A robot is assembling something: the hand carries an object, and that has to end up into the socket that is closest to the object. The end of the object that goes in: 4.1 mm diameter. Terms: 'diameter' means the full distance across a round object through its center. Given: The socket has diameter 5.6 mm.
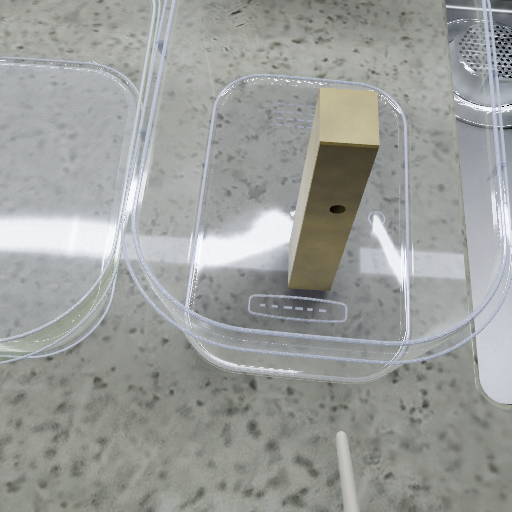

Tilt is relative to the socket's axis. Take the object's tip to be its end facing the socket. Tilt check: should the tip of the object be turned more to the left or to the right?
right
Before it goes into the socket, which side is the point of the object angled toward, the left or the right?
It's angled toward the left.
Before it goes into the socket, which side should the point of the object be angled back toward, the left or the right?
It should be angled back toward the right.
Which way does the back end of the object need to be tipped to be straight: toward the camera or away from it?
The back end needs to be tipped away from the camera.
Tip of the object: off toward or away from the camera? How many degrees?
Away, 3°
